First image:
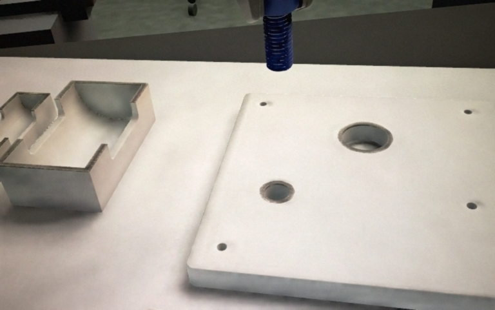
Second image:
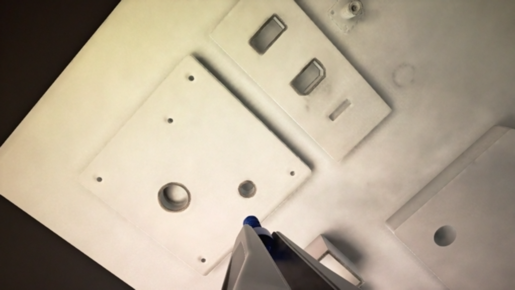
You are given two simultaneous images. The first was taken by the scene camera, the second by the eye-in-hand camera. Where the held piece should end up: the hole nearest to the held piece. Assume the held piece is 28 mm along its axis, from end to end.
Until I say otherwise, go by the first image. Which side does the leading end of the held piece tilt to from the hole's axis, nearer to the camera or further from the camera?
further

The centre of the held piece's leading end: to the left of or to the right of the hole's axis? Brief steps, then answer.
Leading end at (279, 64), hole at (277, 191)
Gap along the axis ≈ 53.4 mm
Pushed straight in, it lands at (284, 198)
Its miss has a component of 7.6 px to the right
Scale that way ≈ 2.74 px/mm
Offset = 7.6 / 2.74 = 2.8 mm
=> right

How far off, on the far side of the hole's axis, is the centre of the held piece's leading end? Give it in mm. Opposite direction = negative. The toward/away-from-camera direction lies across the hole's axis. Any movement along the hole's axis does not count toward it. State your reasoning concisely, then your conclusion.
The first image: leading end at (279, 64), hole at (277, 191)
The second image: leading end at (250, 222), hole at (247, 189)
Let g be the gap along the axis, d the offset away from the first image's camera, and s the offset to the right in the first image
s ≈ 2.8 mm
In the first image it looks 37.8 mm out along the axis: 0.75 g + 0.66 d - 0.01 s = 37.8
In the second image it looks 0.2 mm across the axis (right is positive): -0.63 d - 0.77 s = 0.2
Solving: g = 53.7 mm, d = -3.7 mm
=> -3.7
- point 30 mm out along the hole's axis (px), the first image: (273, 123)
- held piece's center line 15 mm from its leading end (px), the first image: (277, 20)
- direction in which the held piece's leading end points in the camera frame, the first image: [0.09, 0.69, 0.72]
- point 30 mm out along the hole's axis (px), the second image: (249, 209)
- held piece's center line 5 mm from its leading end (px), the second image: (252, 226)
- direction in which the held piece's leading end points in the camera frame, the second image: [-0.17, -0.12, 0.98]
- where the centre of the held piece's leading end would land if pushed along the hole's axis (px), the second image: (247, 182)
